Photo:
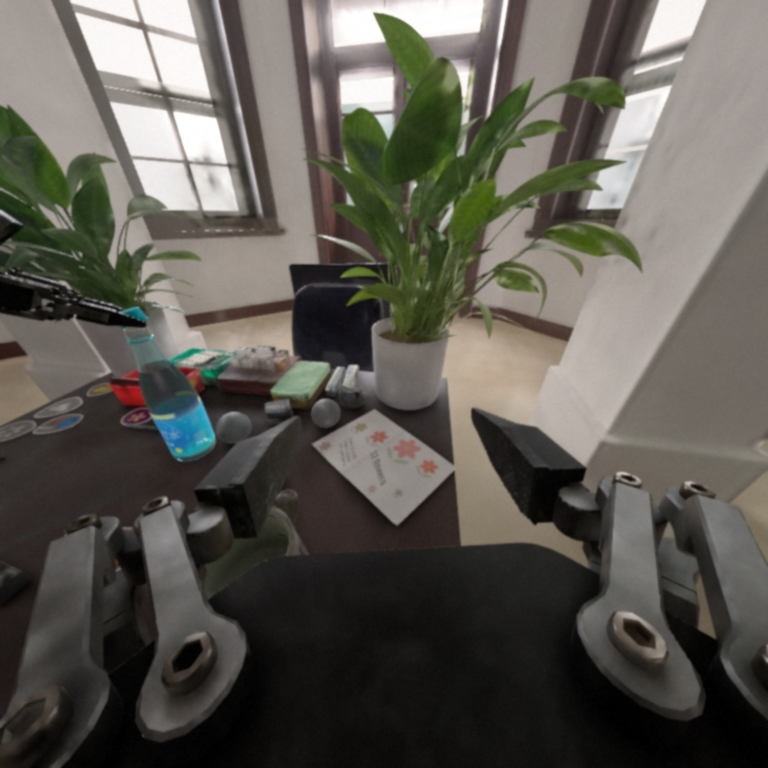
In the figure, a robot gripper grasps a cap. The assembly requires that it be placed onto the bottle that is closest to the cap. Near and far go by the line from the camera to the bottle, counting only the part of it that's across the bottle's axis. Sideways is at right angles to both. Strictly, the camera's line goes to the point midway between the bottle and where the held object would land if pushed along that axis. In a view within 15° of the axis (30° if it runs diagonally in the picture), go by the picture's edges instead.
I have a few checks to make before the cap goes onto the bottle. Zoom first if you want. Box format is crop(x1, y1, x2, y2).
crop(100, 270, 200, 370)
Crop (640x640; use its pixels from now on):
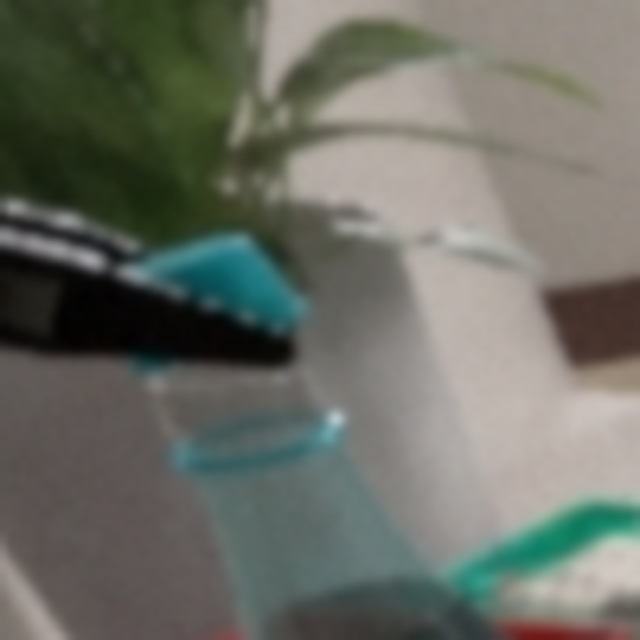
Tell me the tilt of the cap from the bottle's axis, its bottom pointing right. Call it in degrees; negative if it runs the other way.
11
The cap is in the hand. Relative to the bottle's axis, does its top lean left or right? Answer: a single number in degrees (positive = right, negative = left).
-11
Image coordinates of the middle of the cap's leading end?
[225, 341]
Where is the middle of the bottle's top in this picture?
[222, 371]
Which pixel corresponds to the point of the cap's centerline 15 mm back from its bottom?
[169, 273]
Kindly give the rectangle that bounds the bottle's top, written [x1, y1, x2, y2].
[148, 351, 293, 392]
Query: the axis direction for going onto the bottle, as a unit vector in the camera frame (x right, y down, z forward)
[0.00, 0.84, 0.54]
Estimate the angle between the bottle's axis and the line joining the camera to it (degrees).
75°
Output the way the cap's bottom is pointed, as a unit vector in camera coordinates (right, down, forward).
[0.21, 0.79, 0.57]
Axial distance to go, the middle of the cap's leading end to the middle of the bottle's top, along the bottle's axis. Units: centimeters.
0.61 cm
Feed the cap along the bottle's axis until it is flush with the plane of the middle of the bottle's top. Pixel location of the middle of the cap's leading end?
[239, 368]
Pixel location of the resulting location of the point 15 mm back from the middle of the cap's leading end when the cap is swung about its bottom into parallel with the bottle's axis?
[188, 270]
